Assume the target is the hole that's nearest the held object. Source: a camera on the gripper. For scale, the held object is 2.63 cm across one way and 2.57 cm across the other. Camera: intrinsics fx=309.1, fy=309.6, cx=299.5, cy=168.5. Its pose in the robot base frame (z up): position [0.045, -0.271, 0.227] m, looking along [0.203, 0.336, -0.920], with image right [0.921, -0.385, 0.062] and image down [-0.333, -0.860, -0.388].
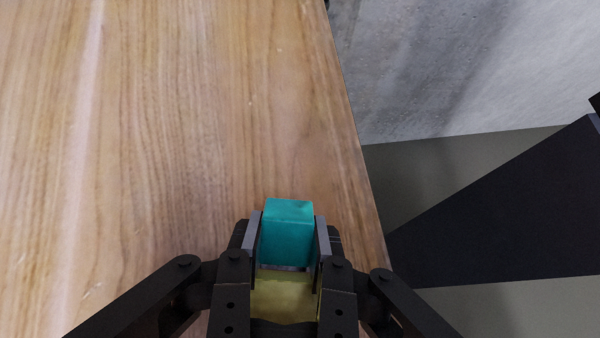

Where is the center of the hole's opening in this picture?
x=283, y=262

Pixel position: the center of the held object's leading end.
x=285, y=252

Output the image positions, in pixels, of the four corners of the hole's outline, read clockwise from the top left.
x=261, y=254, x=307, y=258, x=309, y=272, x=256, y=267

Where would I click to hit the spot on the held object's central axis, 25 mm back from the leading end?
x=288, y=211

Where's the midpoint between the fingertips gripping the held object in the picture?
x=286, y=234

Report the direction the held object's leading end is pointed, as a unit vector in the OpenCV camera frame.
[-0.09, 0.94, 0.33]

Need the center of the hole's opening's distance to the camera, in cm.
18.2 cm

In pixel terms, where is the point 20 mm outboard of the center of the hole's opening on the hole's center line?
x=286, y=227

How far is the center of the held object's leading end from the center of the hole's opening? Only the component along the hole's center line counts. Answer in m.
0.0066 m

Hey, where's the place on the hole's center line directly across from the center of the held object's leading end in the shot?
x=284, y=251

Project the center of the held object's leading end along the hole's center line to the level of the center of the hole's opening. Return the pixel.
x=283, y=264

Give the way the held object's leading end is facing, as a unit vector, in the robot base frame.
[-0.33, -0.66, -0.67]

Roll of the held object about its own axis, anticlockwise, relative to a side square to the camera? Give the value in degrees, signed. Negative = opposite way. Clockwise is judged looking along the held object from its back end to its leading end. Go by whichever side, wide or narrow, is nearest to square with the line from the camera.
1

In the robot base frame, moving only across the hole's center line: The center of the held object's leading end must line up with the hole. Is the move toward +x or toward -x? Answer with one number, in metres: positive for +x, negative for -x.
0.0002

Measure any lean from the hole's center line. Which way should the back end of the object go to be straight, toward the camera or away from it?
Away from the camera, by 21°.

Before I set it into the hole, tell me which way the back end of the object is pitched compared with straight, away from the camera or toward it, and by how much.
Toward the camera by 21°

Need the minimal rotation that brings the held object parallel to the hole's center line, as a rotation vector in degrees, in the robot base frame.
[-19, 10, 0]

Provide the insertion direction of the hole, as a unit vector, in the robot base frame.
[-0.42, -0.83, -0.36]

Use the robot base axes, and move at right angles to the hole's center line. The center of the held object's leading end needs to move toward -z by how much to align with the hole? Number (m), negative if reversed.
0.0026
